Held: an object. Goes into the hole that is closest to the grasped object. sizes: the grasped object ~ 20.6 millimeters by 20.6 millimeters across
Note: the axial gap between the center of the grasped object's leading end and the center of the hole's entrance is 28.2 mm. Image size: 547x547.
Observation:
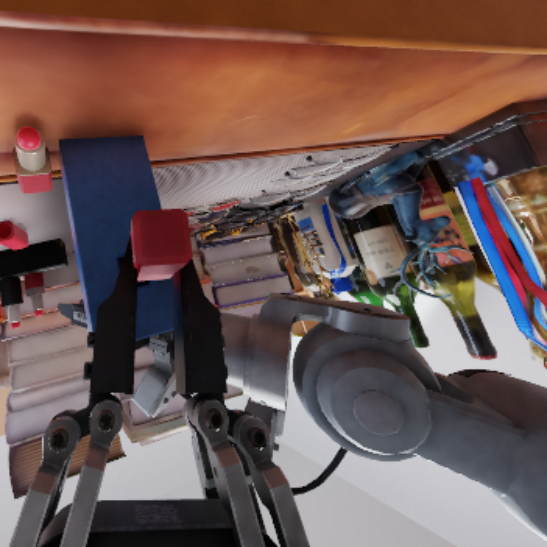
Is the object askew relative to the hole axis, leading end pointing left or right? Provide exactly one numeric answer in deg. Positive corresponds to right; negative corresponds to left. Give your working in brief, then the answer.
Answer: Leading end at (151, 259)
30 mm back along its center line: (157, 245)
If it were straight, that would be at (171, 245)
The difference has a component of 13.1 px left
At about 2.33 px/mm, that's 13.1 / 2.33 = 5.6 mm
Its back end leans asin(5.6 / 30) = 11° that way, so its leading end points right
So: 11
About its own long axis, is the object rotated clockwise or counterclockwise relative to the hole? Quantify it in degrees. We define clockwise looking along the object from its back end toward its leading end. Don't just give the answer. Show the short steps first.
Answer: Across its leading end, its midline runs from (130, 260) to (171, 258)
Matched to the hole, that would run from (130, 264) to (170, 255)
So it's rolled about 9° clockwise
So: 9° clockwise
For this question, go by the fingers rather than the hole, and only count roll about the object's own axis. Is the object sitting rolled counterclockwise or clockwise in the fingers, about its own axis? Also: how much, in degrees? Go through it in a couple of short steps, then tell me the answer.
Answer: Across its leading end, its midline runs from (130, 260) to (171, 258)
Square in the fingers, that would run from (130, 258) to (171, 260)
So it's rolled about 7° counterclockwise
So: 7° counterclockwise
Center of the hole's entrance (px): (137, 268)
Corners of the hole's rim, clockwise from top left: (115, 254), (149, 247), (157, 282), (123, 290)
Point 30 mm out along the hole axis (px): (151, 258)
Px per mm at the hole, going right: 1.7
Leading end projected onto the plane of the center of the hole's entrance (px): (137, 268)
